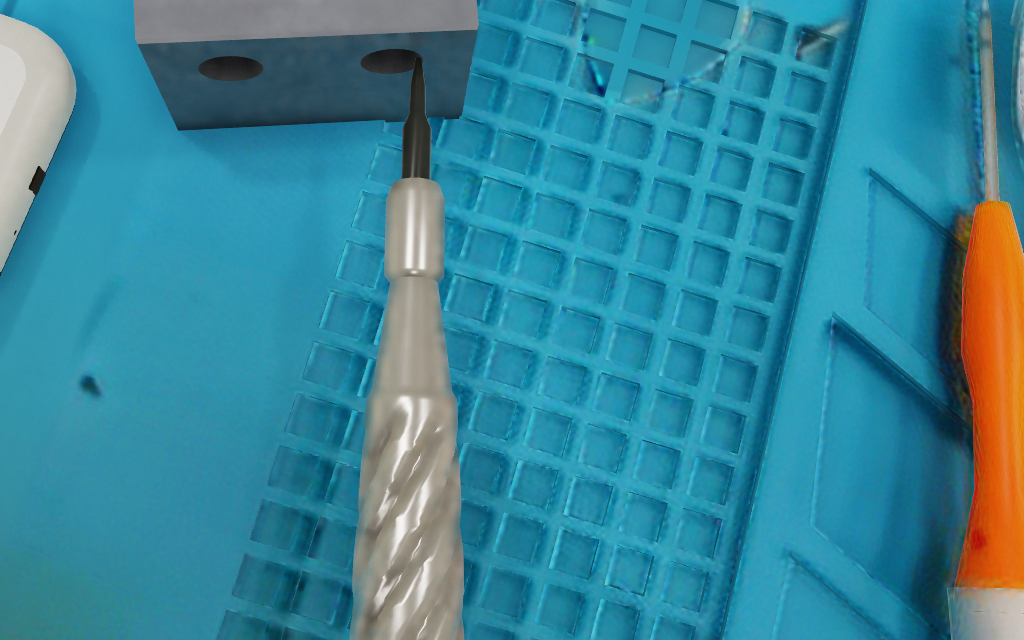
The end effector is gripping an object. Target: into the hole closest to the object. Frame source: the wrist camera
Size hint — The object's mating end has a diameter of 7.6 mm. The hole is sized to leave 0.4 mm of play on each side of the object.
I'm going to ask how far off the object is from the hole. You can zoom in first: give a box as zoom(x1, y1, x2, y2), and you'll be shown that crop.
zoom(290, 0, 550, 260)
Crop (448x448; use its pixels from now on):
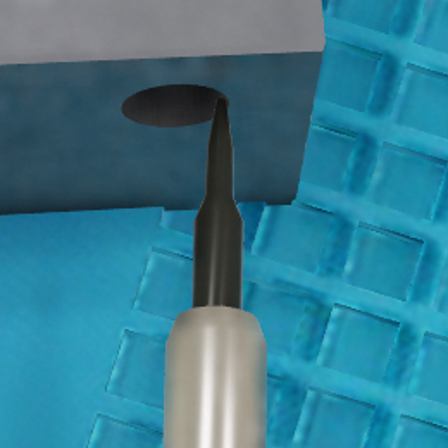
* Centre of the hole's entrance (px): [175, 106]
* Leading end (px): [221, 100]
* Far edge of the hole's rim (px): [177, 126]
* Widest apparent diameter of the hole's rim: 108 px
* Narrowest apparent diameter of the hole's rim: 43 px
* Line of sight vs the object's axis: 64°
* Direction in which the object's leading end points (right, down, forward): [0.00, -0.97, 0.24]
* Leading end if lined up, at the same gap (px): [176, 119]
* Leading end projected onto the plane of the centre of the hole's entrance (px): [220, 87]
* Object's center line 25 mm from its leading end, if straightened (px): [247, 414]

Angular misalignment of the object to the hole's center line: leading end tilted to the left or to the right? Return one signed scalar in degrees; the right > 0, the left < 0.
5

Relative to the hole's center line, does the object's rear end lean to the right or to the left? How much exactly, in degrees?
Left, 5°

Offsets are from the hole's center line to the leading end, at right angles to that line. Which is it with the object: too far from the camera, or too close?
Too close to the camera, 3 mm.

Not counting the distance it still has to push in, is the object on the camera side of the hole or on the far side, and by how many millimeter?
On the camera side, 3 mm.

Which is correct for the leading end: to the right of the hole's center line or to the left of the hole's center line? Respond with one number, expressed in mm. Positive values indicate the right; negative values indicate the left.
4

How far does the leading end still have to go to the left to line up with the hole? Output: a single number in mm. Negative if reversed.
4

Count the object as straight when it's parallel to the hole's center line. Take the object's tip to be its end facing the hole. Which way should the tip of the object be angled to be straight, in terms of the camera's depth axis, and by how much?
Toward the camera, 3°

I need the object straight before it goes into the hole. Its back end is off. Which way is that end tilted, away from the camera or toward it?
Toward the camera.
